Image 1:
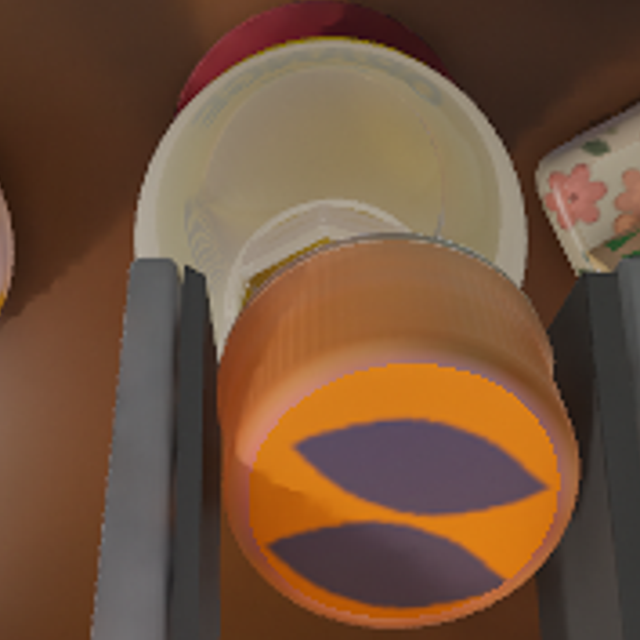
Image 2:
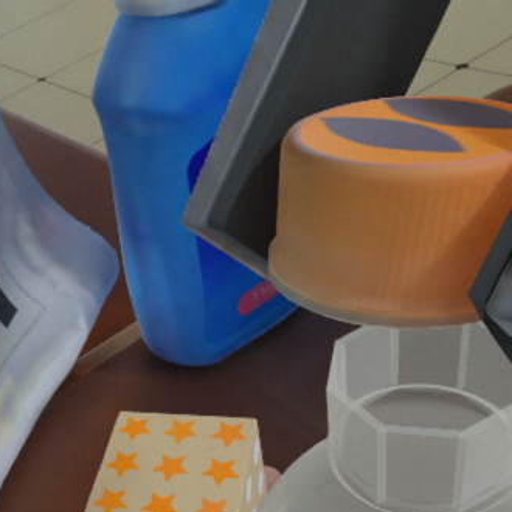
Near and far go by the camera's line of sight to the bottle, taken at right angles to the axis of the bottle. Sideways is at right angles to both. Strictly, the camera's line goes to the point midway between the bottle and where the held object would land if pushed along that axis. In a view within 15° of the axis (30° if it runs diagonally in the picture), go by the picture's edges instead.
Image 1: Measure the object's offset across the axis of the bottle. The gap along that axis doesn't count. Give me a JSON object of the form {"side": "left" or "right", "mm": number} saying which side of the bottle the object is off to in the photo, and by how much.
{"side": "right", "mm": 5}

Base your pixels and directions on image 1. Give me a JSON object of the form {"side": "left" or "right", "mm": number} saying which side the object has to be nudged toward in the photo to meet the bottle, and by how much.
{"side": "left", "mm": 5}

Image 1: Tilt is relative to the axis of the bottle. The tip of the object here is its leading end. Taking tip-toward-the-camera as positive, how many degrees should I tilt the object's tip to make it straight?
-12 degrees

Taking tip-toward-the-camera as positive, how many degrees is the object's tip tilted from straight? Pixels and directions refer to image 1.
12 degrees

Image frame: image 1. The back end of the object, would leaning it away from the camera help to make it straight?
No
